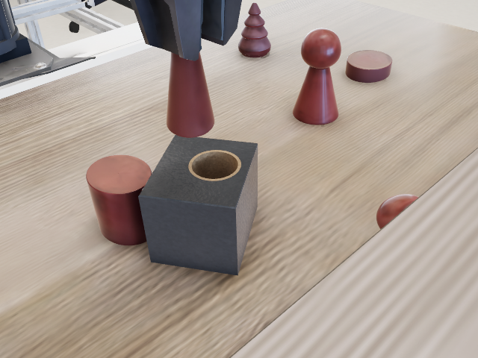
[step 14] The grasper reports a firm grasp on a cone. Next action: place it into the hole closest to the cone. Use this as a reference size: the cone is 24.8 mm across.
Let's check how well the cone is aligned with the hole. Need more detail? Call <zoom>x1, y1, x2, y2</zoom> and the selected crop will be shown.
<zoom>70, 0, 310, 240</zoom>
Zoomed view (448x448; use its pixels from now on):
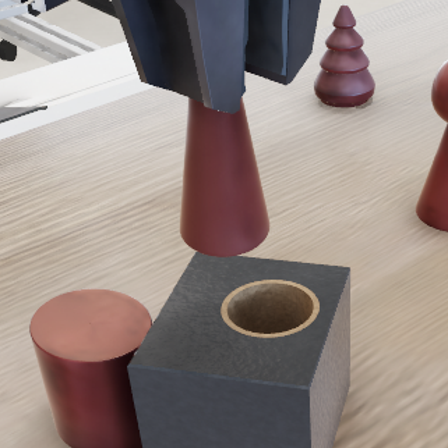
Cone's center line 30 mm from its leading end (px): [218, 136]
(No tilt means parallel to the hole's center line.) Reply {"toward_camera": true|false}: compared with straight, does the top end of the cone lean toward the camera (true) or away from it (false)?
{"toward_camera": true}
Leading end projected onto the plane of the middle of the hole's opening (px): [232, 310]
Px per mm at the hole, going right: 3.4
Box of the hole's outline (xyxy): [227, 282, 313, 333]
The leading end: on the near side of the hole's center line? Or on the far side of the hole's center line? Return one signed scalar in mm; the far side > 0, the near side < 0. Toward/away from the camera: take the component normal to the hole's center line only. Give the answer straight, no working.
-0.2
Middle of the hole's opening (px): [270, 307]
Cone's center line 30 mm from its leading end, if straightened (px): [215, 125]
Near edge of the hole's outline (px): [273, 333]
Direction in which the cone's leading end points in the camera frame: [-0.02, 0.67, 0.74]
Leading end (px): [224, 227]
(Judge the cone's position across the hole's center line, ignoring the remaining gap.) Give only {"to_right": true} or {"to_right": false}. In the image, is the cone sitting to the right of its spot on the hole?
{"to_right": false}
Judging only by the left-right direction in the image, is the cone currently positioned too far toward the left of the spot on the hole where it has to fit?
Yes
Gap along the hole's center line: 28.6 mm
